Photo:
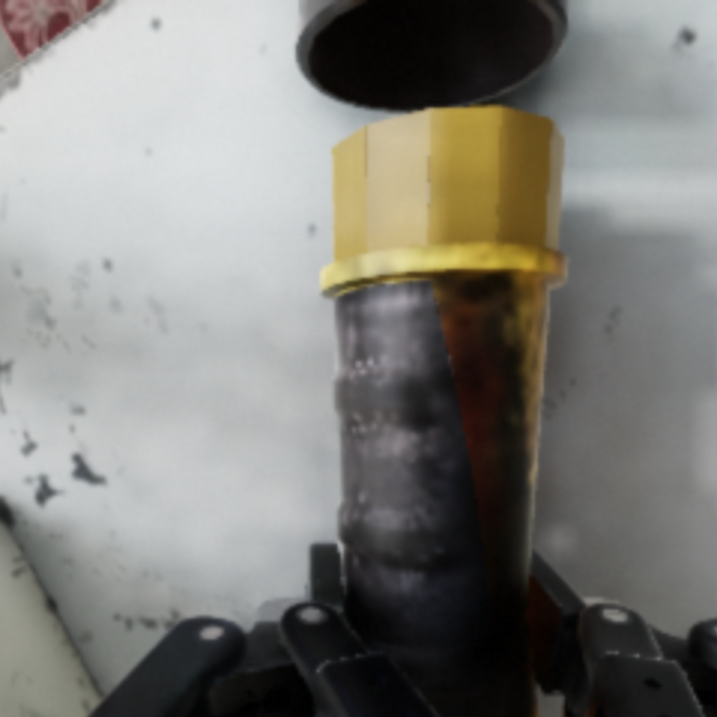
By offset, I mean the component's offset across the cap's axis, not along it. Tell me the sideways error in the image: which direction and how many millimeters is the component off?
Right, 3.6 mm

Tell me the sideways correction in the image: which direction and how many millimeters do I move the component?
Left, 3.6 mm
